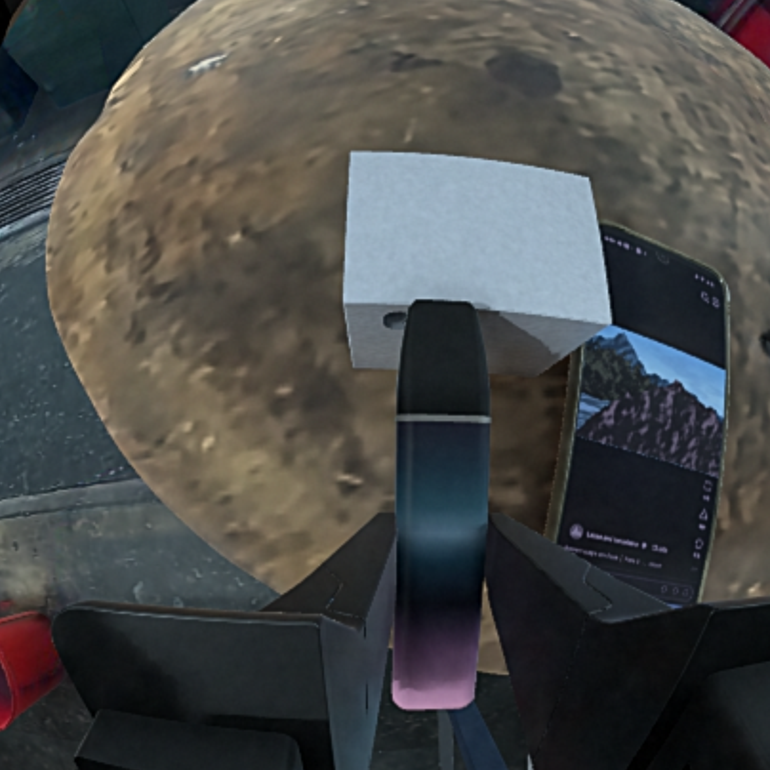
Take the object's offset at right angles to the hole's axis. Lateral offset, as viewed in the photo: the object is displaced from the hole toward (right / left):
Right
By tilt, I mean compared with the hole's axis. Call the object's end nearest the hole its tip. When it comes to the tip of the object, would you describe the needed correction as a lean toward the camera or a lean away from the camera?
Away
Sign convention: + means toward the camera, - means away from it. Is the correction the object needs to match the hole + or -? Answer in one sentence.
The correction is -.
